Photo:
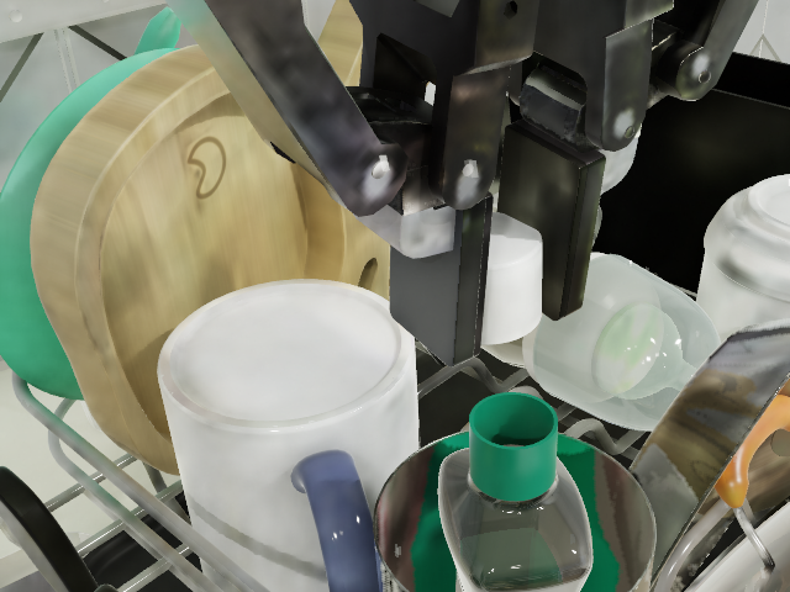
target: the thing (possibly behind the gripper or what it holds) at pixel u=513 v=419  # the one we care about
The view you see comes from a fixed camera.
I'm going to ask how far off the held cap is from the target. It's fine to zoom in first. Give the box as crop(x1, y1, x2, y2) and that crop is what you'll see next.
crop(290, 200, 630, 540)
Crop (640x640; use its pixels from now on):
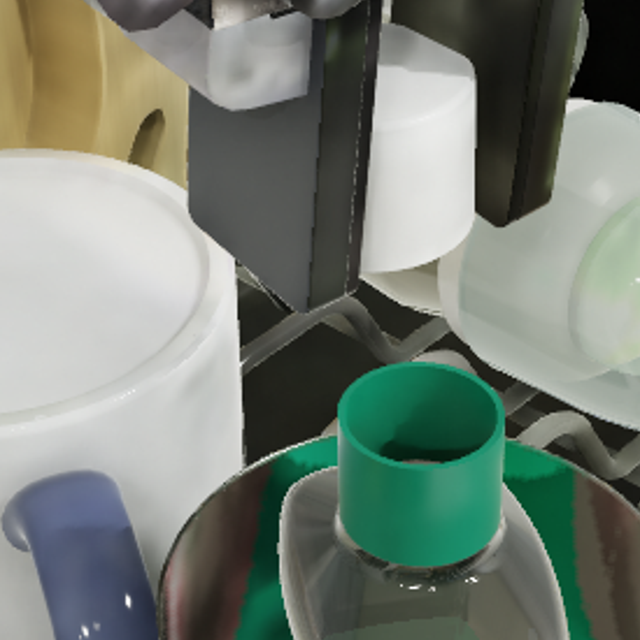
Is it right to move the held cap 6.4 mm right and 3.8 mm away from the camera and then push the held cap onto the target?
Yes. It's already straight, so go ahead.
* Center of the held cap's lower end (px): (367, 213)
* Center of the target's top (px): (421, 413)
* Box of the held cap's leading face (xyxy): [262, 158, 474, 274]
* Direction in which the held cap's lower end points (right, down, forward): [0.06, 0.84, 0.53]
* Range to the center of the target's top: 23.2 cm
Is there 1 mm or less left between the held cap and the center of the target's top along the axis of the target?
No
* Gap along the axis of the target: 31.6 mm
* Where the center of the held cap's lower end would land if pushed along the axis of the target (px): (367, 432)
